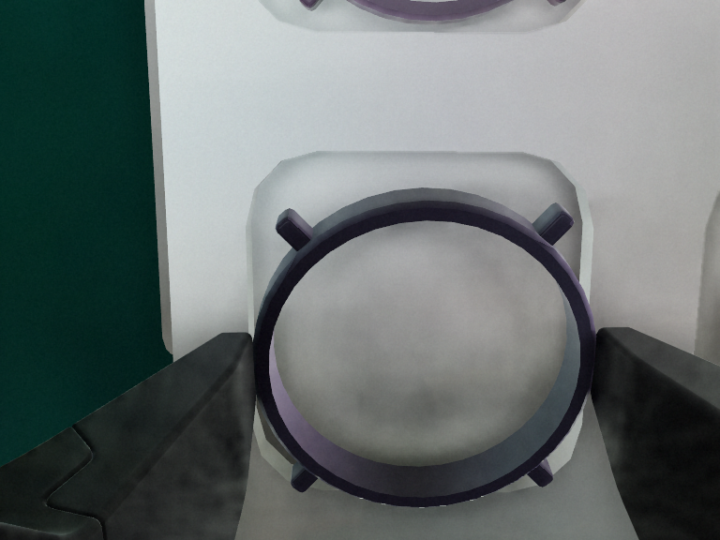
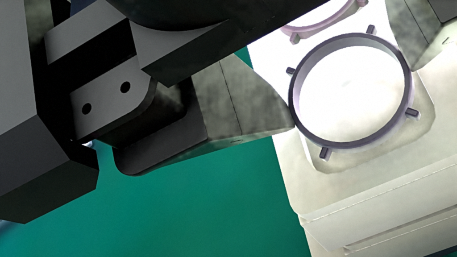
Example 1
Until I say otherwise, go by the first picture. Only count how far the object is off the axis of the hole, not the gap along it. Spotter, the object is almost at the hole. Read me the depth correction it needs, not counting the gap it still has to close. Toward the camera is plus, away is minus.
+0.9 mm
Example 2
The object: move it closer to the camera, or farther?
Closer
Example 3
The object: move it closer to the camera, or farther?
Closer
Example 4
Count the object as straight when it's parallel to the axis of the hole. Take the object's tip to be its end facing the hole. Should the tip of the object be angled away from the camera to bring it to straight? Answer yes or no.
yes
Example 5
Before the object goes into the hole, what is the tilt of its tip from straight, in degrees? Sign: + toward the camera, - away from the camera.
+11°
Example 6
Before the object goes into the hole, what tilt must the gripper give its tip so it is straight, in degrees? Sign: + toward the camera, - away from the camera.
-11°
